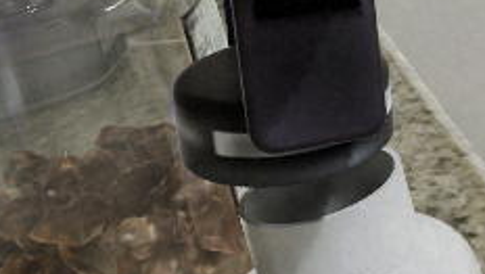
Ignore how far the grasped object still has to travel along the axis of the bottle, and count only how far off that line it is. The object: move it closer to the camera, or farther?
Closer
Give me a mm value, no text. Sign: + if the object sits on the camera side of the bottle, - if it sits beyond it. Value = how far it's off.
-2.3
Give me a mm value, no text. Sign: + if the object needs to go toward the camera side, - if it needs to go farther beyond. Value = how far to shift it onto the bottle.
2.3
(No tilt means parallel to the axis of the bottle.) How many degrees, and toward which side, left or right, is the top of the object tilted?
9.3 degrees, right
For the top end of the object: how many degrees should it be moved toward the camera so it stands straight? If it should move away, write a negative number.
-4.5°
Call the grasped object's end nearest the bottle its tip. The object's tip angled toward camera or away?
away
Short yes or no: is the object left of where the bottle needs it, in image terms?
Yes
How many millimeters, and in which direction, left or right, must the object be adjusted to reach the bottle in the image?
3.4 mm, right
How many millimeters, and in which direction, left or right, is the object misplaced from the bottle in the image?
3.4 mm, left
